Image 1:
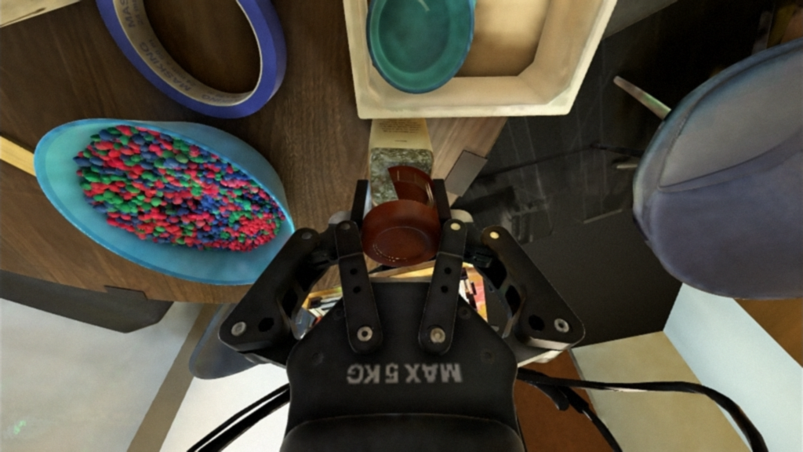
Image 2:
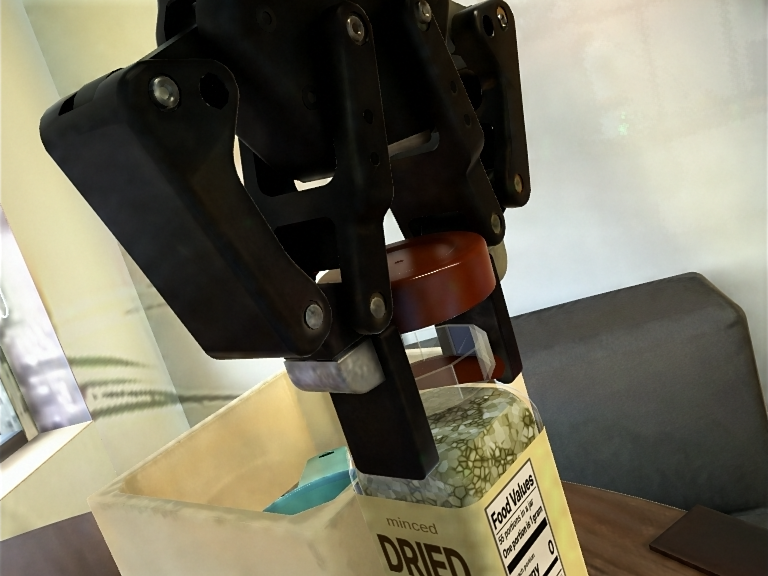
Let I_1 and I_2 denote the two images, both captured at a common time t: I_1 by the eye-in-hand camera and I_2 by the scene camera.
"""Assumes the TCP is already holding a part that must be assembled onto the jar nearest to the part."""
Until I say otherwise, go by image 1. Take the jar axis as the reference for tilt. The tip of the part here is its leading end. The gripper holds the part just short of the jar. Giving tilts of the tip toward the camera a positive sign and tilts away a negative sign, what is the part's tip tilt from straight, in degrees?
+3°
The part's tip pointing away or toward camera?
toward
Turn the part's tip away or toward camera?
away
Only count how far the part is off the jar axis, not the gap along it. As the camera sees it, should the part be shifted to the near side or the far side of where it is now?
the near side
